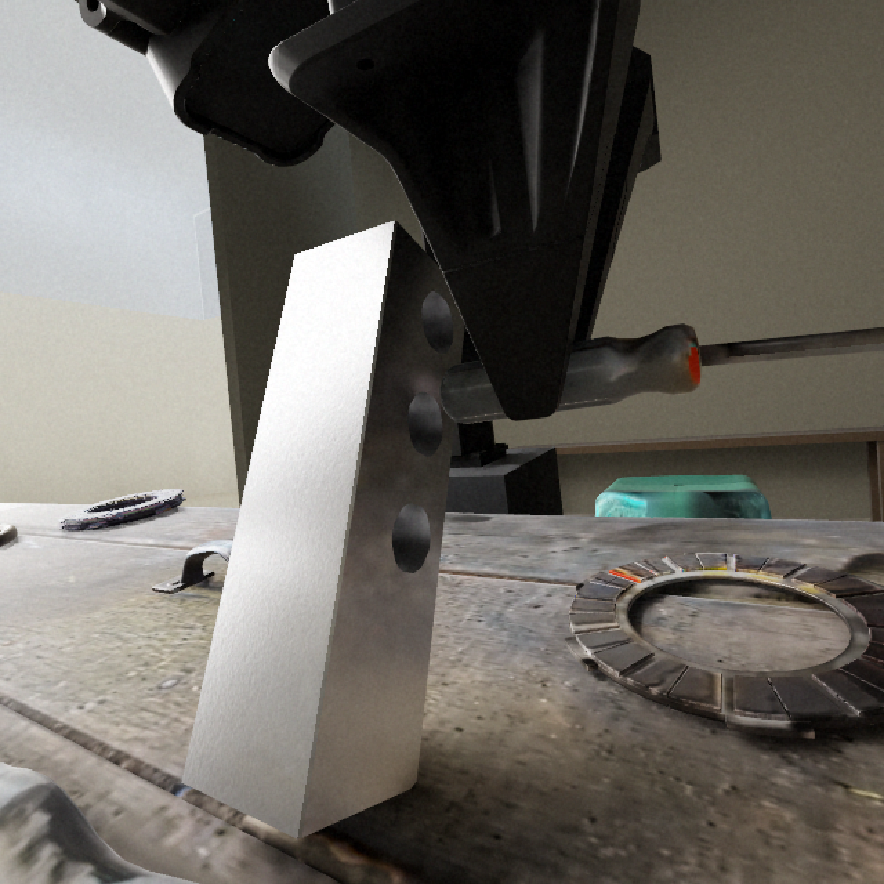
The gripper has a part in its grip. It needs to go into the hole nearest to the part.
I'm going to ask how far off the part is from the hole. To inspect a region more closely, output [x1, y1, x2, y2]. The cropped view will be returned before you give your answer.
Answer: [380, 260, 710, 590]
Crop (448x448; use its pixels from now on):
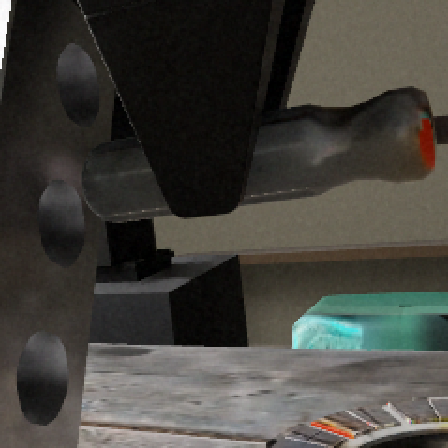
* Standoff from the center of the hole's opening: 2.7 mm
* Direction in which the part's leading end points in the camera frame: [-0.90, 0.08, 0.43]

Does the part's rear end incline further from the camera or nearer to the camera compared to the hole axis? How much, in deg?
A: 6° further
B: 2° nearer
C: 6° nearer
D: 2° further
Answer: A

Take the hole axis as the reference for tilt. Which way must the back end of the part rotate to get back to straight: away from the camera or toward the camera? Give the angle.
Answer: Toward the camera, 6°
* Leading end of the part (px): (90, 184)
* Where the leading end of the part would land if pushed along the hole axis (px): (78, 185)

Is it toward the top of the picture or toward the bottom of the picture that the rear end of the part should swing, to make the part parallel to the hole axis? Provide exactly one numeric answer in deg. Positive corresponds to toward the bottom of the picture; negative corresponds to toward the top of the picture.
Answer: +1
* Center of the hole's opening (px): (62, 223)

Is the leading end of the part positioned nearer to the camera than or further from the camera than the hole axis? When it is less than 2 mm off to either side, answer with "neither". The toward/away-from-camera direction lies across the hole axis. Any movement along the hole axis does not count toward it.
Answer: Further

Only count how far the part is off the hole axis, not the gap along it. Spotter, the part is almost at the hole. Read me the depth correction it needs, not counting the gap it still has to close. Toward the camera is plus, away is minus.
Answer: +6.8 mm
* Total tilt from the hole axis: 6°
